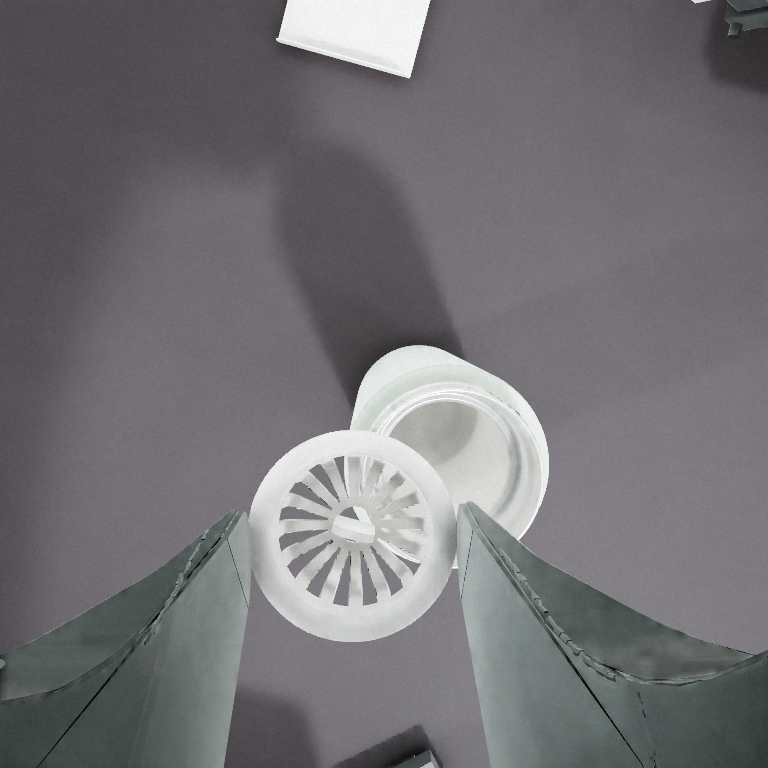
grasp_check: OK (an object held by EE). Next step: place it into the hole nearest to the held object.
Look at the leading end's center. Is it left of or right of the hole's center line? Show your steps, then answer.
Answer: Leading end at (355, 523), hole at (452, 479)
Gap along the axis ≈ 35.7 mm
Pushed straight in, it lands at (358, 487)
Its miss has a component of 94.1 px left
Scale that way ≈ 3.68 px/mm
Offset = 94.1 / 3.68 = 25.6 mm
So: left

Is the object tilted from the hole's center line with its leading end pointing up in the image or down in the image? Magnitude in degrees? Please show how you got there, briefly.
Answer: Leading end at (355, 523)
10 mm back along its center line: (353, 530)
If it were straight, that would be at (353, 536)
The difference has a component of 6.2 px up in the image
At about 4.64 px/mm, that's 6.2 / 4.64 = 1.3 mm
Its tail end leans asin(1.3 / 10) = 7° that way, so its leading end points down in the image
So: down, 7 degrees

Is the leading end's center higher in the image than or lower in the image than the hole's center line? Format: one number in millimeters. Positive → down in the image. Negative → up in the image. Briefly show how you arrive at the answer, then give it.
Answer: Leading end at (355, 523), hole at (452, 479)
Gap along the axis ≈ 35.7 mm
Pushed straight in, it lands at (358, 487)
Its miss has a component of 7.4 px down in the image
Scale that way ≈ 3.62 px/mm
Offset = 7.4 / 3.62 = 2.0 mm
So: +2.0

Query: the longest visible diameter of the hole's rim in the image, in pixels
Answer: 176 px

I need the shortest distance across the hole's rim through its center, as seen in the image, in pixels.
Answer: 171 px

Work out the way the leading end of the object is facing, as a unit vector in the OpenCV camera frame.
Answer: [-0.01, 0.04, 1.00]
